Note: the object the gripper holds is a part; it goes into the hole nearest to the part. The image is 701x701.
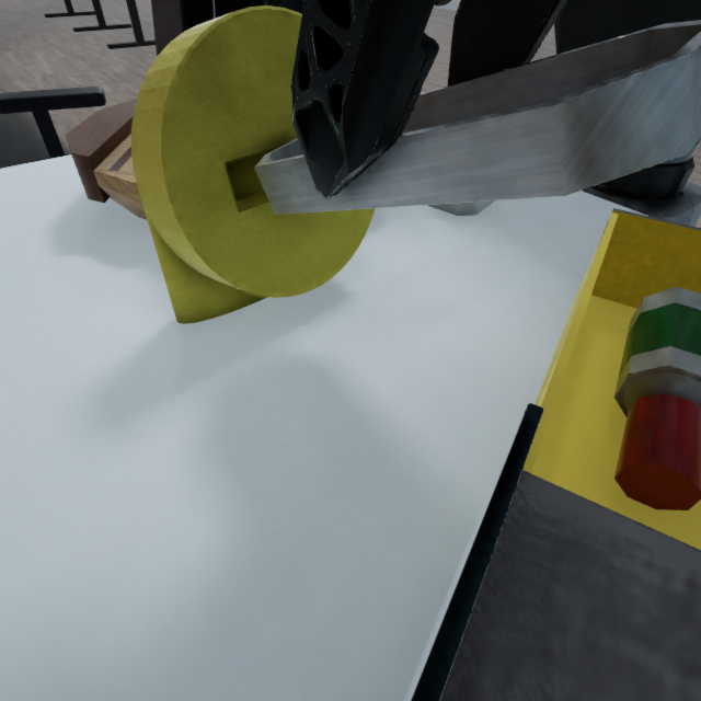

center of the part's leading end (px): [297, 164]
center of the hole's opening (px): [293, 168]
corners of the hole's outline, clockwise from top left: [224, 162], [341, 128], [348, 172], [238, 213]
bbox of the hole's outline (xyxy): [224, 128, 348, 213]
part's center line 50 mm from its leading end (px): [383, 147]
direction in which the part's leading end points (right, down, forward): [-0.67, -0.18, 0.72]
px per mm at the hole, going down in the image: 2.5
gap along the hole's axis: 6 mm
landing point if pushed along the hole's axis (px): [289, 163]
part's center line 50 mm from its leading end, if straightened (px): [385, 167]

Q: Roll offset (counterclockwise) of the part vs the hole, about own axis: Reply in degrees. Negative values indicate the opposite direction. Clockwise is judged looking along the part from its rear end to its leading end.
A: 8

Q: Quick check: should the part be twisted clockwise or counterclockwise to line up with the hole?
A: clockwise

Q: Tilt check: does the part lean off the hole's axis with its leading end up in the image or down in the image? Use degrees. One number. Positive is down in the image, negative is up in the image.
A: 7

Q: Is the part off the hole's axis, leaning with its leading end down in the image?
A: yes

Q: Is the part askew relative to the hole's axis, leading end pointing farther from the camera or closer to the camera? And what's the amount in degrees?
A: farther, 1°

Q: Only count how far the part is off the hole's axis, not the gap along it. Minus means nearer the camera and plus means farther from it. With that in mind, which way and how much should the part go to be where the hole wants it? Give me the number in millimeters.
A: +2 mm
